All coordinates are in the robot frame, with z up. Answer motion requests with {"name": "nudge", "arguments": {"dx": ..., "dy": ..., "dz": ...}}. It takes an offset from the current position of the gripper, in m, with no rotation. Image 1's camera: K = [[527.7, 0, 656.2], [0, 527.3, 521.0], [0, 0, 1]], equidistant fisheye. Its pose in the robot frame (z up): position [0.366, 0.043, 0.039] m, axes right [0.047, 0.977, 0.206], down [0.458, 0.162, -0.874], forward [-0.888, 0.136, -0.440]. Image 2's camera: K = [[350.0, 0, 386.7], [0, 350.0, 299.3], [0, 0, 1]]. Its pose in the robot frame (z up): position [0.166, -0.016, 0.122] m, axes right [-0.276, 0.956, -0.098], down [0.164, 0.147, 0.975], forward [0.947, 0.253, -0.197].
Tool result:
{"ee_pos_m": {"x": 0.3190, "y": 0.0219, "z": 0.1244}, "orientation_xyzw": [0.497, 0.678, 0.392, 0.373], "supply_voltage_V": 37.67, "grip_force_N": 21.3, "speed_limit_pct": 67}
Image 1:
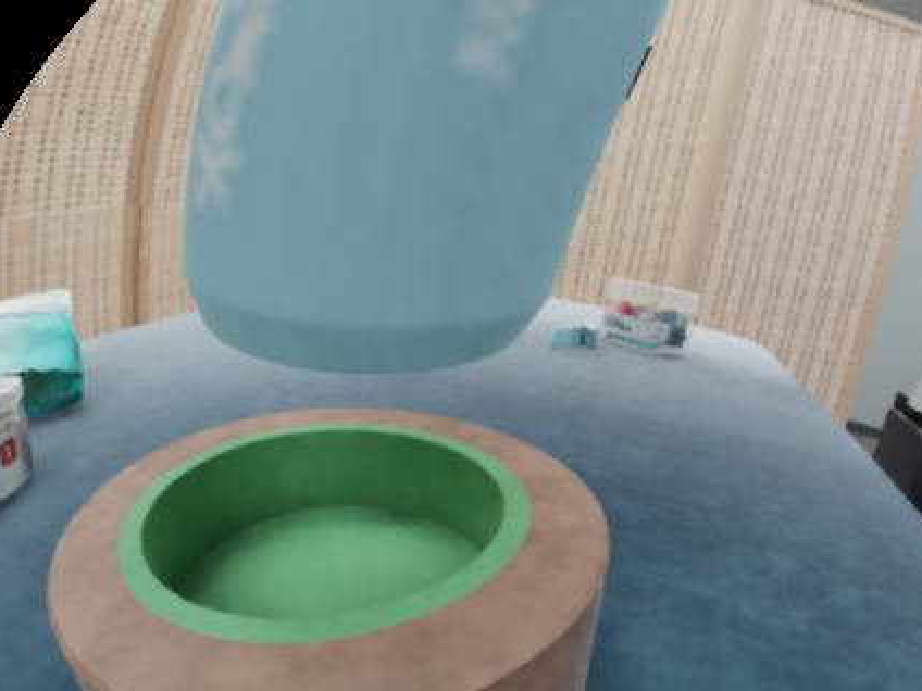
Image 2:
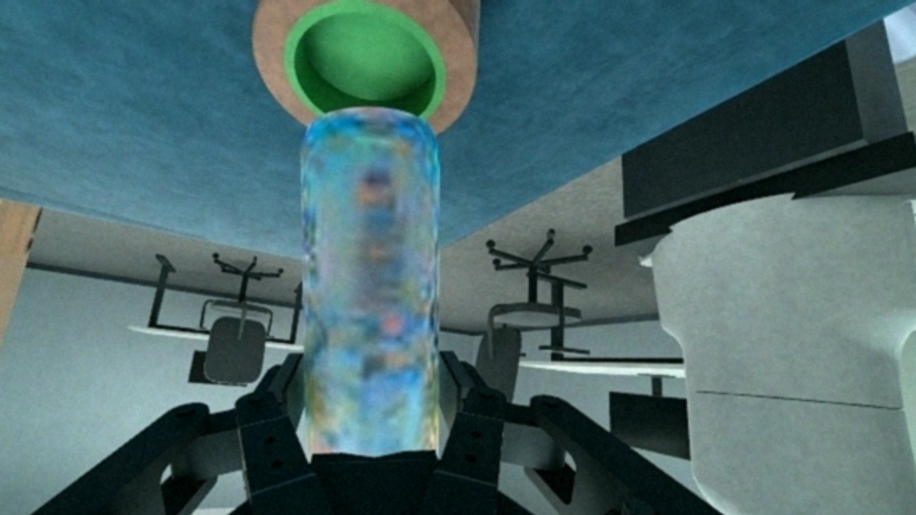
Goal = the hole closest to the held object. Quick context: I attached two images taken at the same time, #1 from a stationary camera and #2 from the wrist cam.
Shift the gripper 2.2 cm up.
{"name": "nudge", "arguments": {"dx": 0.0000, "dy": 0.0000, "dz": 0.0220}}
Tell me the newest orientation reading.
[0.497, 0.678, 0.392, 0.373]
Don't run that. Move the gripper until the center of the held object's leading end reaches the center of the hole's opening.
{"name": "nudge", "arguments": {"dx": 0.0070, "dy": -0.0040, "dz": -0.0306}}
